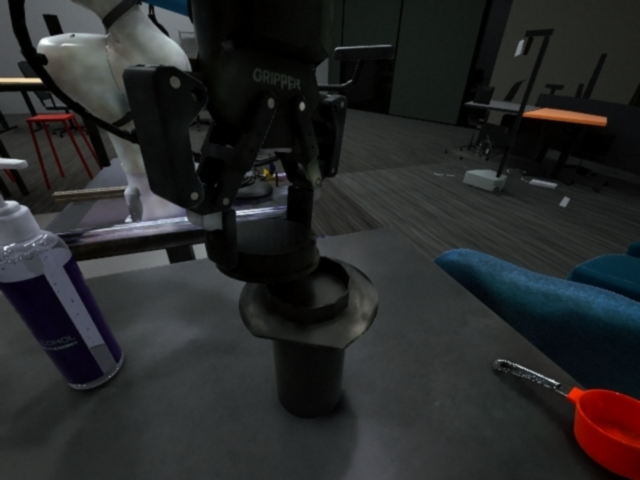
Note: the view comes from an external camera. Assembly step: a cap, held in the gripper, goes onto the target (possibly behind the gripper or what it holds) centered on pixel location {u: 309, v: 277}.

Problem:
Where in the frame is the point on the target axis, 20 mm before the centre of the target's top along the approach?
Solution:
(309,255)
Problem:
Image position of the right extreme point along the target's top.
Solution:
(351,275)
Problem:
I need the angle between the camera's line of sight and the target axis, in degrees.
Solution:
51
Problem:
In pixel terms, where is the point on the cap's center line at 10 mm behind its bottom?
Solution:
(268,244)
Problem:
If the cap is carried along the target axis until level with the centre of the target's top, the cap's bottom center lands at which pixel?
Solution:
(270,272)
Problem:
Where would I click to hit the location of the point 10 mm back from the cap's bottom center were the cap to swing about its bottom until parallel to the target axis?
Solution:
(267,245)
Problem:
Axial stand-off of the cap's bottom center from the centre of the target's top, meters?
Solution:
0.014 m
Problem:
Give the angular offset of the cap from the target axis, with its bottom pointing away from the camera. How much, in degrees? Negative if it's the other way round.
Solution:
-7
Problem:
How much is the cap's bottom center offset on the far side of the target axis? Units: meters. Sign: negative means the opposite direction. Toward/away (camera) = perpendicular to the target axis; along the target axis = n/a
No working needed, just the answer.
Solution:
0.010
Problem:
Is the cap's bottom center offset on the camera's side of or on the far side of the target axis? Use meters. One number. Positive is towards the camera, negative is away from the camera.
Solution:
-0.010
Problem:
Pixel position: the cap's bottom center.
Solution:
(268,257)
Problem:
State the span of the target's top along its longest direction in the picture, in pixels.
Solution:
86
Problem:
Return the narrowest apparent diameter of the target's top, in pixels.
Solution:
55
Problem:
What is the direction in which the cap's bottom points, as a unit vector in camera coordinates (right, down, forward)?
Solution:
[-0.07, 0.92, 0.39]
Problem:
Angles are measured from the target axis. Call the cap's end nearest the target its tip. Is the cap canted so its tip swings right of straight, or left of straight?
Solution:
Left
